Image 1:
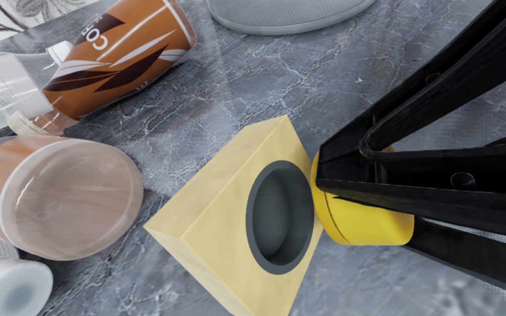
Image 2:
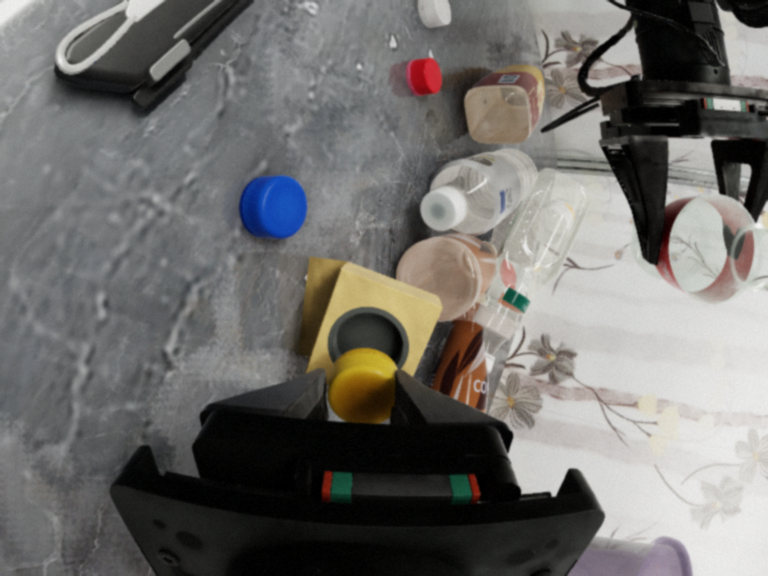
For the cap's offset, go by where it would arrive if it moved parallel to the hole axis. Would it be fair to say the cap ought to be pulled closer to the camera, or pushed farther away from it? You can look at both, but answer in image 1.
pulled
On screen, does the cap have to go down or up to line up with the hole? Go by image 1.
Down
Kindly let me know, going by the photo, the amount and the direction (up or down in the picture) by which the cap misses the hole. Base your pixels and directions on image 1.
Up, 7.9 mm
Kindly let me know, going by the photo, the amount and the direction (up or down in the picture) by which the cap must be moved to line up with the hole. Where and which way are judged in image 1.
Down, 7.9 mm
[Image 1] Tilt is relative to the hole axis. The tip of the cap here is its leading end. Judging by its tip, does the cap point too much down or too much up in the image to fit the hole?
down
